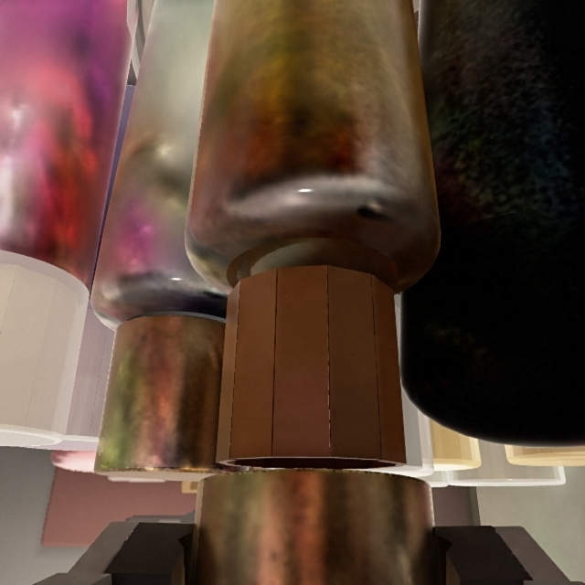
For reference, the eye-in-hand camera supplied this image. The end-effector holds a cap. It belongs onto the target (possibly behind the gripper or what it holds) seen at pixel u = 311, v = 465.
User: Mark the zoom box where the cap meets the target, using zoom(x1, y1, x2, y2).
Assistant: zoom(150, 265, 470, 585)
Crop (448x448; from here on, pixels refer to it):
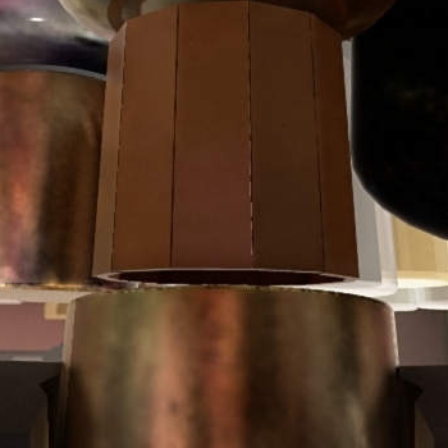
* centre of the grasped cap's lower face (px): (229, 309)
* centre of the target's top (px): (226, 280)
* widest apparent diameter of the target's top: 264 px
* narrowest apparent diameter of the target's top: 18 px
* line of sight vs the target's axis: 86 deg
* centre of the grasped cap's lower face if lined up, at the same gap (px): (226, 309)
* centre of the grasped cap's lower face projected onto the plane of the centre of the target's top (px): (228, 279)

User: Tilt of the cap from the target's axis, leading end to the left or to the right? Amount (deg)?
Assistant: 0 deg

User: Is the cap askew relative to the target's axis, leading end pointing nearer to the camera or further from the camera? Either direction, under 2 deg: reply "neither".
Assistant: further

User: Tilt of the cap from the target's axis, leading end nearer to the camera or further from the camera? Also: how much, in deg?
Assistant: further, 5 deg

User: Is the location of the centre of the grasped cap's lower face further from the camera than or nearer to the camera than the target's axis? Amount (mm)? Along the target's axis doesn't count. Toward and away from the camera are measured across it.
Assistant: Unclear from this view: somewhere between 10.0 mm nearer and 1.0 mm further. A closer look or another angle would help.
